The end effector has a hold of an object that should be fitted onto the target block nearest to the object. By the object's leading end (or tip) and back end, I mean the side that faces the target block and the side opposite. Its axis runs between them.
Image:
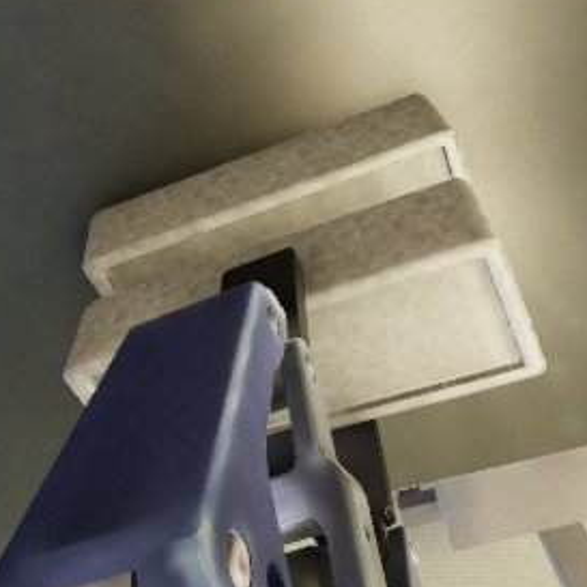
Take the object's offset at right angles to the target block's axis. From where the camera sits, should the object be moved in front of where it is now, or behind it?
in front
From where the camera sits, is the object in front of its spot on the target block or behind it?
behind
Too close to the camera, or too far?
Too far.
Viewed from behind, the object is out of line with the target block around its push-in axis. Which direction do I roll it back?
Clockwise
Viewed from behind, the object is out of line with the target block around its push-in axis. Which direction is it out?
Counterclockwise
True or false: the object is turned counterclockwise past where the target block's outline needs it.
True
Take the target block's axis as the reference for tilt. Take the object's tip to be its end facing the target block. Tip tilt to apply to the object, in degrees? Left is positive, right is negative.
+8°
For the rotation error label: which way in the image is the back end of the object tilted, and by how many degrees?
Left, 8°
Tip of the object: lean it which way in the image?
Left
